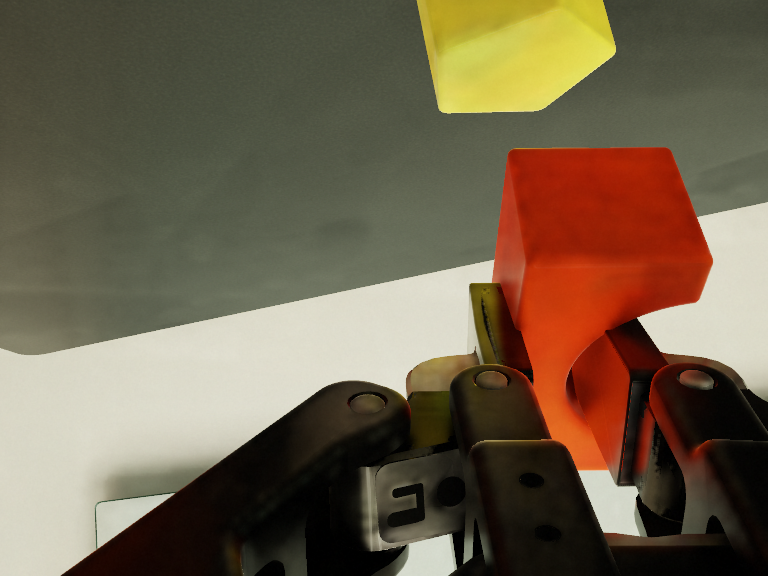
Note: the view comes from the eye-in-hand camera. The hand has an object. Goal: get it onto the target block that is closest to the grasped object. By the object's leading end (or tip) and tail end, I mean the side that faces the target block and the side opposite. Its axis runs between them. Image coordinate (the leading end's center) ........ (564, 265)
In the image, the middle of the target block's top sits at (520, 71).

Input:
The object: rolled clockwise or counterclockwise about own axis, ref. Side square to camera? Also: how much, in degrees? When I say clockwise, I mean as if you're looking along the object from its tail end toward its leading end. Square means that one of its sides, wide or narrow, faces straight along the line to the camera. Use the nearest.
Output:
16.7° clockwise

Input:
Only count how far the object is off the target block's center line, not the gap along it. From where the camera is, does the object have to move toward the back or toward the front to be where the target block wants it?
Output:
front

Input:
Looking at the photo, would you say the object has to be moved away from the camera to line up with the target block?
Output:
No

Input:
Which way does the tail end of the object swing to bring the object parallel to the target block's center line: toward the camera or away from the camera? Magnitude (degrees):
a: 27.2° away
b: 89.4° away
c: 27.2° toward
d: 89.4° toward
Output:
a

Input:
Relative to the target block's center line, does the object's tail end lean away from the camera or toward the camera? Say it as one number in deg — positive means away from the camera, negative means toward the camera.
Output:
-27.2

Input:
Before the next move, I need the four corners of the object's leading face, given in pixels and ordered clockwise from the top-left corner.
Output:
(507, 145), (672, 144), (609, 360), (480, 361)

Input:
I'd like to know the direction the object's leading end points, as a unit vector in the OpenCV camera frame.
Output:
[-0.01, -0.72, 0.69]

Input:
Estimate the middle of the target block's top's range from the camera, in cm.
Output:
19.5 cm

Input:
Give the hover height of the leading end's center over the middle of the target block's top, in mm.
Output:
43.6

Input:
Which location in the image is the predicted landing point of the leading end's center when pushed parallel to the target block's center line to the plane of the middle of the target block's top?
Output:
(523, 78)

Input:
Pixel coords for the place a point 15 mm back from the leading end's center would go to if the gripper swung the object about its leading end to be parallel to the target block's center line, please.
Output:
(580, 337)

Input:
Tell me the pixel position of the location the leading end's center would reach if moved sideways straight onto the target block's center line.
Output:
(562, 261)
